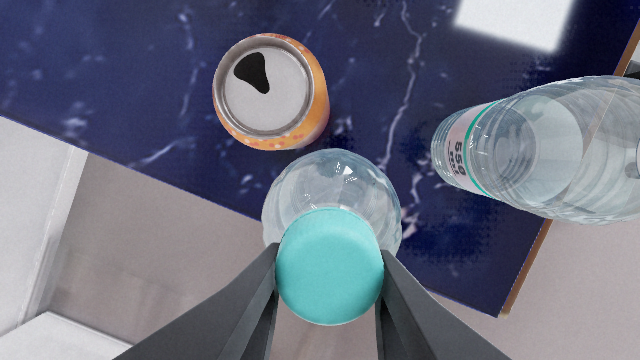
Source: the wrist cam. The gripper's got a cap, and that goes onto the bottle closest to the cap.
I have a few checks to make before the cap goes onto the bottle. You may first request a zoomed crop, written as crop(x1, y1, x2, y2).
crop(250, 120, 430, 300)
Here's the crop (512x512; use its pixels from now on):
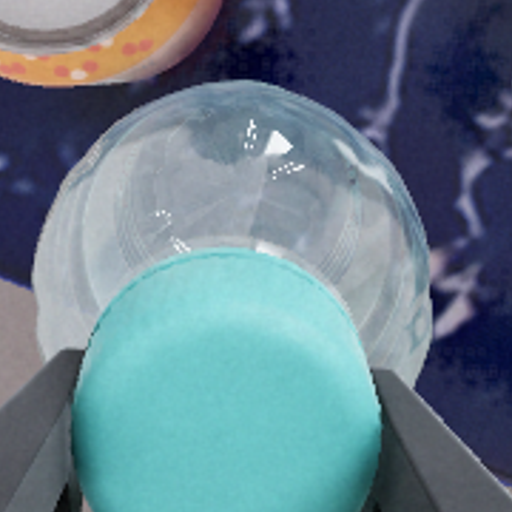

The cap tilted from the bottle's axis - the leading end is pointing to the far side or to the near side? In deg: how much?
near side, 6 degrees
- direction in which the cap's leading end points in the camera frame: [0.02, -0.20, 0.98]
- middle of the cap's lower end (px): (224, 381)
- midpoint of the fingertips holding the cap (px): (224, 400)
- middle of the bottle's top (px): (224, 376)

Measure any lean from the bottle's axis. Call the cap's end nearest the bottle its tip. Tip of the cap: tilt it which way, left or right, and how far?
2° to the right

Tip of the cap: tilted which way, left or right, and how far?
2° to the left
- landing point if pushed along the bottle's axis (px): (224, 376)
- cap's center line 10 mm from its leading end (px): (224, 421)
